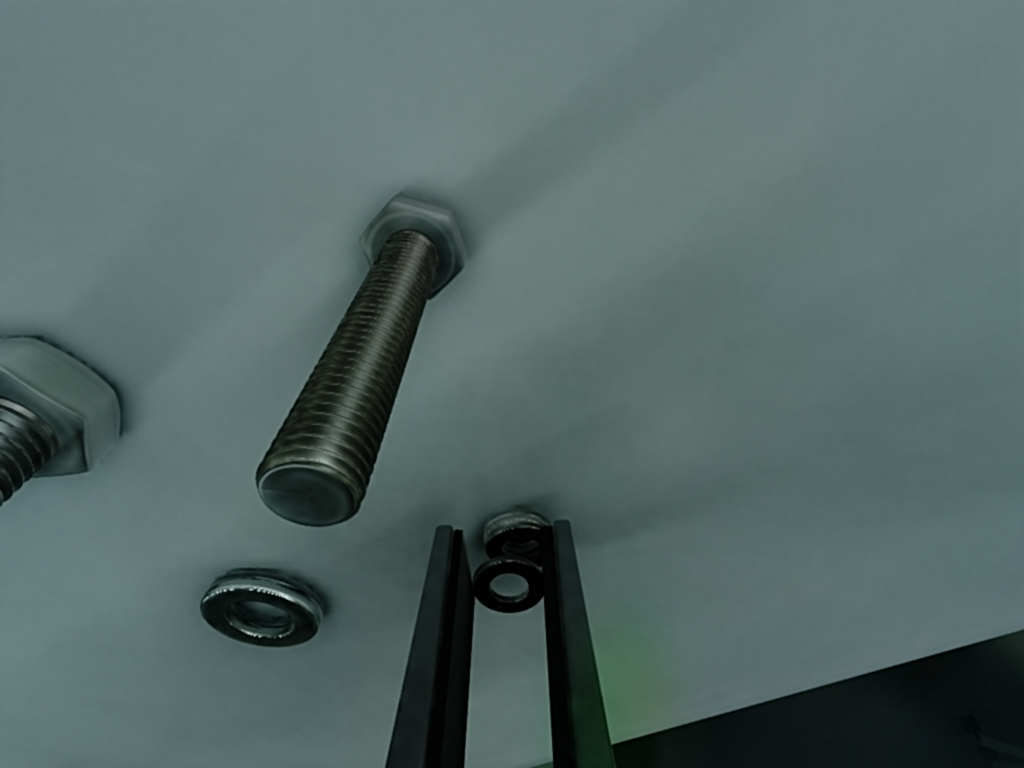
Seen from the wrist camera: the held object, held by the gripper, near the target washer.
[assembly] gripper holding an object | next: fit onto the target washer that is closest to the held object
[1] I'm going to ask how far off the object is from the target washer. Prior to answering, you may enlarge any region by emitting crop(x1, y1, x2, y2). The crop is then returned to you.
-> crop(390, 450, 580, 640)
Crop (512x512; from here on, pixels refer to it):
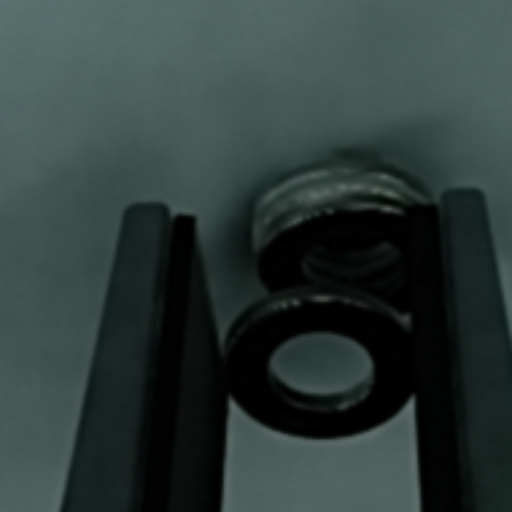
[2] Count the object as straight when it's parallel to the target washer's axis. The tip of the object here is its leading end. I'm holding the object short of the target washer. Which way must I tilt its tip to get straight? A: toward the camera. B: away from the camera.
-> A
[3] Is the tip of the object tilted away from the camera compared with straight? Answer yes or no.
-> yes
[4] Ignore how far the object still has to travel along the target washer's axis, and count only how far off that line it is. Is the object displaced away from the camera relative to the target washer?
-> Yes
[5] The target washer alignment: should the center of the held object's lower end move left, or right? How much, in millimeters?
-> 3.2 mm right
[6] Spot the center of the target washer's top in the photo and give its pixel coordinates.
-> [353, 269]
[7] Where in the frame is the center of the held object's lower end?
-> [321, 356]
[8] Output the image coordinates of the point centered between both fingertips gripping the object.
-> [314, 300]
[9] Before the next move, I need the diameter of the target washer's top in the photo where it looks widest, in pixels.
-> 197
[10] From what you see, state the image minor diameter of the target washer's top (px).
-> 119
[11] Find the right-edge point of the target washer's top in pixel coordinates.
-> [452, 270]
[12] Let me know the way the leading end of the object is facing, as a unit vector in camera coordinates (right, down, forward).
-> [0.01, -0.44, 0.90]
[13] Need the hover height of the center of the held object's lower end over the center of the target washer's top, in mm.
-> 5.1
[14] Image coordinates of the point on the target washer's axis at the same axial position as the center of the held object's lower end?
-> [353, 314]
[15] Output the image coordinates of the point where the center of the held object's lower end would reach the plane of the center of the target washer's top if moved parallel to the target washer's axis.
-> [322, 310]
